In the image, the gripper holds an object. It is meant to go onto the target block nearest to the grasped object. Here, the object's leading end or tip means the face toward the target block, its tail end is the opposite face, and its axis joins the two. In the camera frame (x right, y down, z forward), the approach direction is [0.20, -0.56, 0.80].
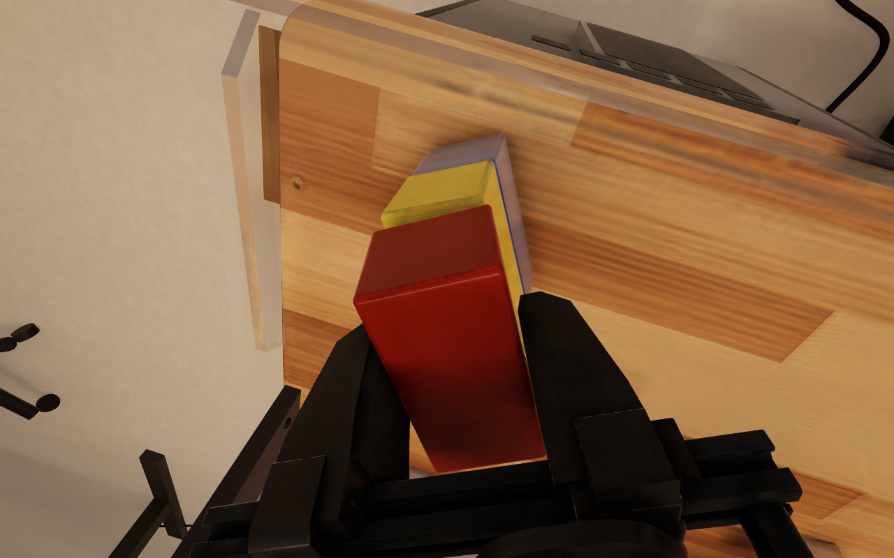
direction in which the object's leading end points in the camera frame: [0.00, -0.56, 0.83]
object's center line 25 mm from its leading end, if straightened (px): [440, 377]
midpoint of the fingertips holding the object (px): [458, 332]

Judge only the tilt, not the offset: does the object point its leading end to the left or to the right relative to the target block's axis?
left
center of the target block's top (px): [457, 301]

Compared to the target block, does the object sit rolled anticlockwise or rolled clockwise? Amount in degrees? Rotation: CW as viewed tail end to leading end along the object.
clockwise, 1 degree

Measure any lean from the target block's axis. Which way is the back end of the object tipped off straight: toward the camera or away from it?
The back end is tipped toward the camera.

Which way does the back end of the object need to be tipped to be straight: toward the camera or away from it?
The back end needs to be tipped away from the camera.
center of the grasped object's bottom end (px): [459, 310]

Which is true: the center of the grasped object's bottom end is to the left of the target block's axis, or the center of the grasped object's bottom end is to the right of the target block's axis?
right

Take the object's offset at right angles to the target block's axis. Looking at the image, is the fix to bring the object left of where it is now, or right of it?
The fix is to bring it left.

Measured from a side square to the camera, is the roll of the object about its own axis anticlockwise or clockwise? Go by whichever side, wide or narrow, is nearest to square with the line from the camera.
anticlockwise
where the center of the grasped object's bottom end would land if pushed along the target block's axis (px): [462, 301]
